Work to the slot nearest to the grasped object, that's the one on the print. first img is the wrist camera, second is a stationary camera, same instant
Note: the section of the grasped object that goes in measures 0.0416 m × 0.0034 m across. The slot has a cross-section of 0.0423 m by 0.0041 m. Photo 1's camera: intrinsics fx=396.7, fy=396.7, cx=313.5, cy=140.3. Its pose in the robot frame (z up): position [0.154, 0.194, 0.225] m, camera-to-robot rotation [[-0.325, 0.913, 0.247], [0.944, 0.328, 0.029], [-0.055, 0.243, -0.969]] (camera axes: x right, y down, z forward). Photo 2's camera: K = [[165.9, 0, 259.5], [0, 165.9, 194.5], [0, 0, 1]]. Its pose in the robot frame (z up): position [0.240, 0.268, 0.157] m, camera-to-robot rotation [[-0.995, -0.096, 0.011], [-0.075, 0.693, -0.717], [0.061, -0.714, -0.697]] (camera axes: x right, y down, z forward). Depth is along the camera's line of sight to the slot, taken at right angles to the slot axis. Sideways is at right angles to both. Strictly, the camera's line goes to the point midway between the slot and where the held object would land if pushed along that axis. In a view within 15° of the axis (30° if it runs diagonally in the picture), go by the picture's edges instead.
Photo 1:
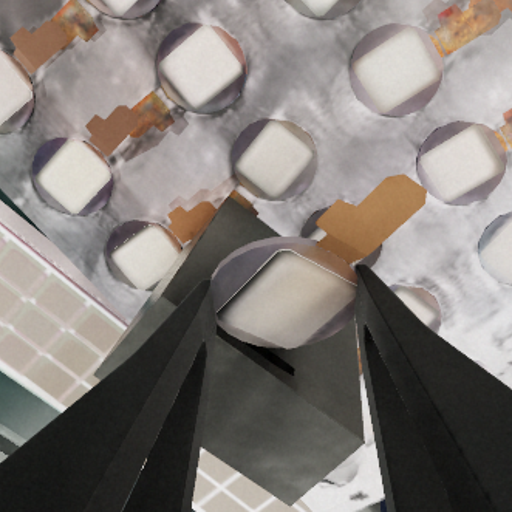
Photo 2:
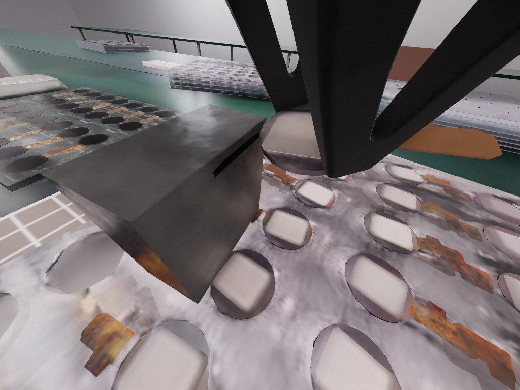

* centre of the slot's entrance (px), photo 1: [244, 337]
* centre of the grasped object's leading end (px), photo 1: [244, 338]
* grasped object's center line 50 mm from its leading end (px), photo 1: [353, 232]
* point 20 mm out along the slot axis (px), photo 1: [282, 297]
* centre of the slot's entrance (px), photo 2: [240, 150]
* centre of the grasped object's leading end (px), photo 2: [263, 128]
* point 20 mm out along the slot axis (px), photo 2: [280, 162]
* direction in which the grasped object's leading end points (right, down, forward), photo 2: [-0.91, -0.20, 0.36]
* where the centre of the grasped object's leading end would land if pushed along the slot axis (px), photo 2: [244, 123]
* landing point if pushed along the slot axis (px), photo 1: [225, 357]
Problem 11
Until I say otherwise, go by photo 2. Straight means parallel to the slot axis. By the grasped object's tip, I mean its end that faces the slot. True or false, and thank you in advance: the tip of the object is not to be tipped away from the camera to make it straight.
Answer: True
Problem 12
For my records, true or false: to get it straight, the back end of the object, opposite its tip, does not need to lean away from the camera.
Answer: False
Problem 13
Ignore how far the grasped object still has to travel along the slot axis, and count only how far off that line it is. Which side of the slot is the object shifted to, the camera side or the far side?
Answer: The camera side, 2.2 mm.
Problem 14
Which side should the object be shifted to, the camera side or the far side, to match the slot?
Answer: The far side, 2.2 mm.
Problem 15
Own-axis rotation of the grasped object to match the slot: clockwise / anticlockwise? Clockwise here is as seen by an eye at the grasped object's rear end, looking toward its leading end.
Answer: clockwise
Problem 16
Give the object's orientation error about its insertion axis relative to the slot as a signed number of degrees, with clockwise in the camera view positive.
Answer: -14.4°
